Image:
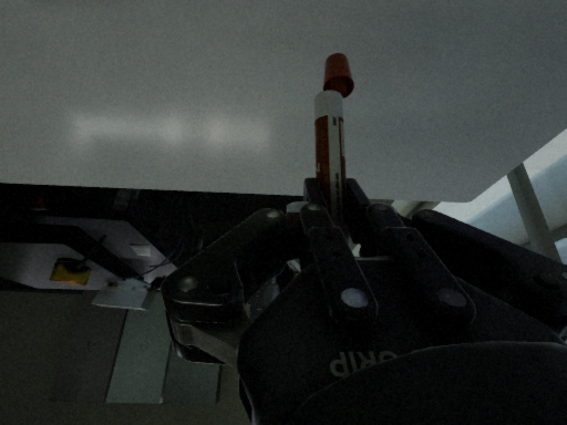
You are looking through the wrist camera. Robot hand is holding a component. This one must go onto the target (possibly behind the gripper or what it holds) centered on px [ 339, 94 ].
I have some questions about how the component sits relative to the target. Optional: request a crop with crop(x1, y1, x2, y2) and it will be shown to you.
crop(270, 70, 390, 190)
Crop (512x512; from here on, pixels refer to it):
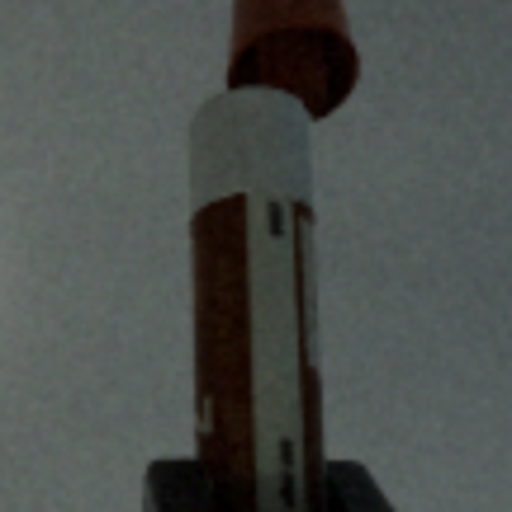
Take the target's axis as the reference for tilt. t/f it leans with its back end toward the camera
false
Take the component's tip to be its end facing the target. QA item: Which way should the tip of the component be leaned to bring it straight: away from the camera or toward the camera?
The tip should be leaned 11° away from the camera.
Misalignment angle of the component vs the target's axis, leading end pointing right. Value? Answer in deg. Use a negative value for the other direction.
1
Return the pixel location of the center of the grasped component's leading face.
(247, 124)
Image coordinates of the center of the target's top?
(294, 105)
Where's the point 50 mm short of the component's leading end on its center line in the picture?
(259, 446)
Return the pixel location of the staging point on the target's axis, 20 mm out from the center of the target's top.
(303, 209)
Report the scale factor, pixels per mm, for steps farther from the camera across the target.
5.5
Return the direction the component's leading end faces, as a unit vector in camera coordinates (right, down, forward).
[0.01, -0.96, 0.26]
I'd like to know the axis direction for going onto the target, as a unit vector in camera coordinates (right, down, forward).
[0.02, -0.90, 0.44]
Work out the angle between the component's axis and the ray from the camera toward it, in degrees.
54°
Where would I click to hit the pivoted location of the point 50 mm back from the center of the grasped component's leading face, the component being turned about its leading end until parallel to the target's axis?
(264, 411)
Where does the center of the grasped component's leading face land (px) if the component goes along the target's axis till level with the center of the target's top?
(247, 112)
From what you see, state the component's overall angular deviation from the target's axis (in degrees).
11°
